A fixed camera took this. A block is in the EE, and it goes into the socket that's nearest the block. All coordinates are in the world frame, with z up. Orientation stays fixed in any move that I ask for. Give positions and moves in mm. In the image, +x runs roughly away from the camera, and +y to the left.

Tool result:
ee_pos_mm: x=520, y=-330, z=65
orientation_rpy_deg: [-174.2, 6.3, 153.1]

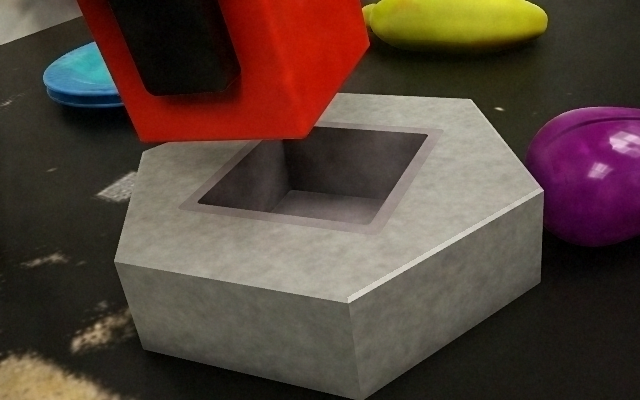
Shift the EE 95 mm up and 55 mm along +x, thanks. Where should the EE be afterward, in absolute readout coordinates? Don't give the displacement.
x=575, y=-330, z=160
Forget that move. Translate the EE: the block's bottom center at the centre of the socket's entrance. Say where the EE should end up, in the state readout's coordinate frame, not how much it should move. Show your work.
Now at x=520, y=-330, z=65
Move by x=-1, y=-12, z=-23
x: 520 - 1 = 519
y: -330 - 12 = -342
z: 65 - 23 = 42
So: x=519, y=-342, z=42
